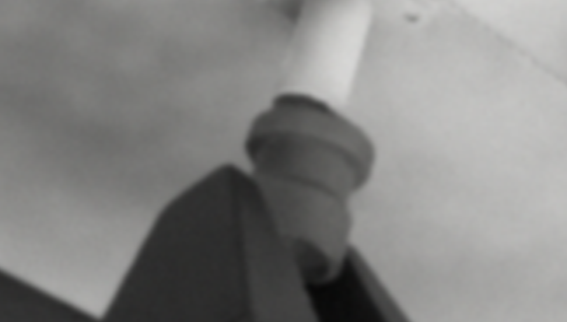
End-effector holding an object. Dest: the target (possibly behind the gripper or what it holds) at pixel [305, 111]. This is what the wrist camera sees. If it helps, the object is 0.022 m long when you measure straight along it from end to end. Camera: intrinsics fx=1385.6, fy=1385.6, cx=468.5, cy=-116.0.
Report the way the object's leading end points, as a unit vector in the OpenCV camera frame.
[0.18, -0.75, 0.63]

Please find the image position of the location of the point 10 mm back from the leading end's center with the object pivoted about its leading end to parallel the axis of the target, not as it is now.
x=289, y=216

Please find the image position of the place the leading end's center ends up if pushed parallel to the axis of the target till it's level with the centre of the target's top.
x=318, y=123

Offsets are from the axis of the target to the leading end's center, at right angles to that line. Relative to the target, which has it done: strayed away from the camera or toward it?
away

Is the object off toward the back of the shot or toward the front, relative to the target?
Toward the back

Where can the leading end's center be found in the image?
x=314, y=138

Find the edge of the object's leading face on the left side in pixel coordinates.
x=252, y=120
